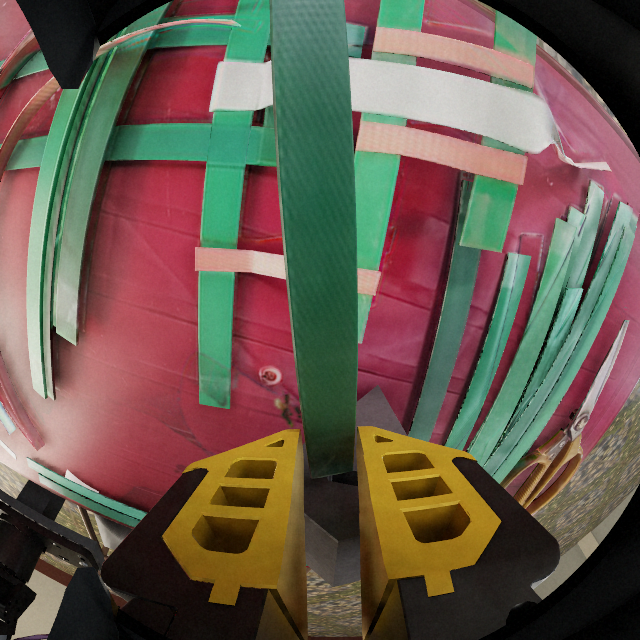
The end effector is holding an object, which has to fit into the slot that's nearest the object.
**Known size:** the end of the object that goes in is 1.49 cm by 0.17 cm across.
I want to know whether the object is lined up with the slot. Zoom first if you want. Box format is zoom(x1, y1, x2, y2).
zoom(230, 400, 420, 590)
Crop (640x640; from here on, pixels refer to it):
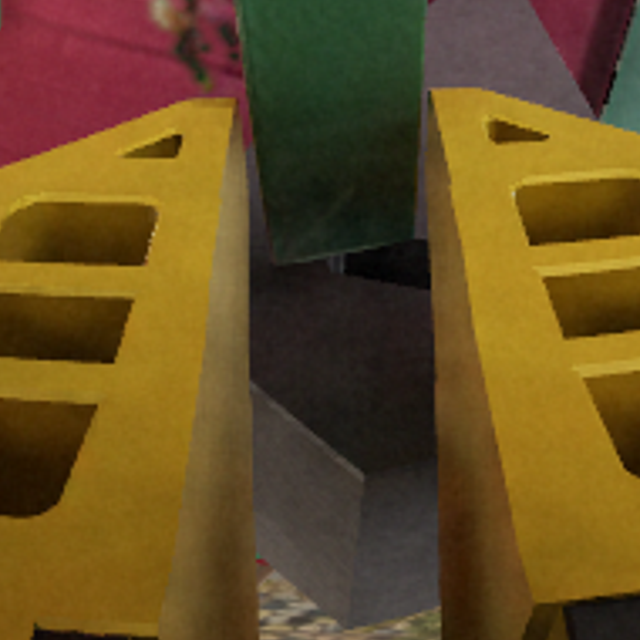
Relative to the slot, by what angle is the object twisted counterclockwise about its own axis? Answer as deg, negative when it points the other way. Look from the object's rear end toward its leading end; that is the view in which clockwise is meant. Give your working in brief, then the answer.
Across its leading end, its midline runs from (271, 260) to (413, 239)
Matched to the slot, that would run from (274, 238) to (412, 262)
So it's rolled about 22° counterclockwise
=> 22
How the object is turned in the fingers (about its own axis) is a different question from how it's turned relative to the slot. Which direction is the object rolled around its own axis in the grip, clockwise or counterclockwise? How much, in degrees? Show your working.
Across its leading end, its midline runs from (271, 260) to (413, 239)
Square in the fingers, that would run from (271, 254) to (414, 246)
So it's rolled about 7° counterclockwise
=> 7 deg counterclockwise
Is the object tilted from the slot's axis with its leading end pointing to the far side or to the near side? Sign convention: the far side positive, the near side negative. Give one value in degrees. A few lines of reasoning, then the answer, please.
Leading end at (342, 251)
20 mm back along its center line: (331, 121)
If it were straight, that would be at (349, 107)
The difference has a component of 14.4 px to the near side
At about 7.87 px/mm, that's 14.4 / 7.87 = 1.8 mm
Its rear end leans asin(1.8 / 20) = 5° that way, so its leading end points to the far side
=> 5
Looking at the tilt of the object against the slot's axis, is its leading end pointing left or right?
right
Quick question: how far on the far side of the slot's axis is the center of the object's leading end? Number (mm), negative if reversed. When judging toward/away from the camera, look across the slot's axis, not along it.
-4.7
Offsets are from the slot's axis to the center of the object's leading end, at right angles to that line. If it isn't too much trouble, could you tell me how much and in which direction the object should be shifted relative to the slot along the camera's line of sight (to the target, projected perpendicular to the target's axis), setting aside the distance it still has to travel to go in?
4.7 mm away from the camera
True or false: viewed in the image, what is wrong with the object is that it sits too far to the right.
False
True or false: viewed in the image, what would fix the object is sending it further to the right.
True
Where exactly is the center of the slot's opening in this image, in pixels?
(424, 264)
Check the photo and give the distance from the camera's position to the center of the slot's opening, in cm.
11.9 cm
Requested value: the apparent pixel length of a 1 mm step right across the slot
9.5
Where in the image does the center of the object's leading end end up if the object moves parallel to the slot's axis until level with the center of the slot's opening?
(340, 292)
